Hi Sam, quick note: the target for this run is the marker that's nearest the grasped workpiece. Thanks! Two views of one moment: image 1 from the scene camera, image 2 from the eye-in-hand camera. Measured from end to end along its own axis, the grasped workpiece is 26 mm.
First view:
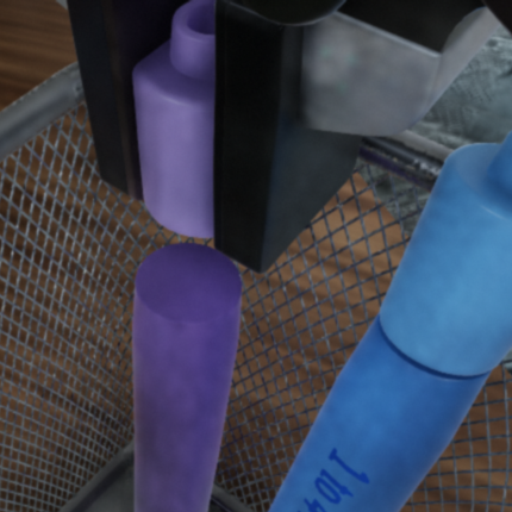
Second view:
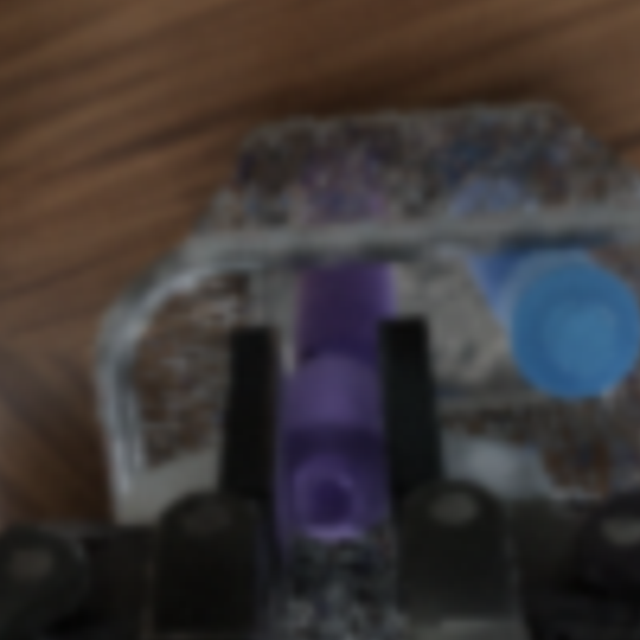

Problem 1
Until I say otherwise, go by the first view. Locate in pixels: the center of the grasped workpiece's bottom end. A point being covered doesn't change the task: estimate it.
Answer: (202, 197)
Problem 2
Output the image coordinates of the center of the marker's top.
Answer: (188, 281)
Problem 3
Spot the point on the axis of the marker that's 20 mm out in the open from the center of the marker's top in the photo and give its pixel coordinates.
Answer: (199, 177)
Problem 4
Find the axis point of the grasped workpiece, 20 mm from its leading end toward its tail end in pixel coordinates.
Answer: (212, 67)
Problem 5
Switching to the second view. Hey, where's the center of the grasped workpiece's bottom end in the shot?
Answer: (332, 402)
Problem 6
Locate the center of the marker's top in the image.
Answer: (344, 383)
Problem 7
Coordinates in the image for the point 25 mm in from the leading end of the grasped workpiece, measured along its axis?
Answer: (330, 498)
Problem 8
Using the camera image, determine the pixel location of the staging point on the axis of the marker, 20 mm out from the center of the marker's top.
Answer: (347, 450)
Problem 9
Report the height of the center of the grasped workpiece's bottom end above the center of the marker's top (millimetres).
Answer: 13 mm
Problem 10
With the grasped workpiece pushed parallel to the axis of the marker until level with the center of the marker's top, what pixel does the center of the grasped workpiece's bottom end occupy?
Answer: (331, 362)
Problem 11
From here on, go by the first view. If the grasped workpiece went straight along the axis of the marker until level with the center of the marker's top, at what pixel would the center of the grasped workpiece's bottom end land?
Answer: (195, 260)
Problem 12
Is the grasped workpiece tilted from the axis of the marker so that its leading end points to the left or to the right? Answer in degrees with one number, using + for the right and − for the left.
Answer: +1
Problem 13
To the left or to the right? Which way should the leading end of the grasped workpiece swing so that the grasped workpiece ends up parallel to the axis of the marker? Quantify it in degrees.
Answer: Left, 1 deg
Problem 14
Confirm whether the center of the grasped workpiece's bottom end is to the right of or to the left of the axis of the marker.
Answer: Right
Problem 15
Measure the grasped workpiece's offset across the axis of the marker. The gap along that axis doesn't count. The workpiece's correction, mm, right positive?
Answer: -1 mm
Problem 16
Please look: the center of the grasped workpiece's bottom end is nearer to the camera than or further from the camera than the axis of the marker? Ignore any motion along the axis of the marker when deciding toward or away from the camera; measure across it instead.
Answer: Further
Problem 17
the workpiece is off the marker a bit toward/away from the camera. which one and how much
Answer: away, 4 mm
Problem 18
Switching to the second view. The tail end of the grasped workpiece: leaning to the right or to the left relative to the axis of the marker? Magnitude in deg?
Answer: Left, 1 deg
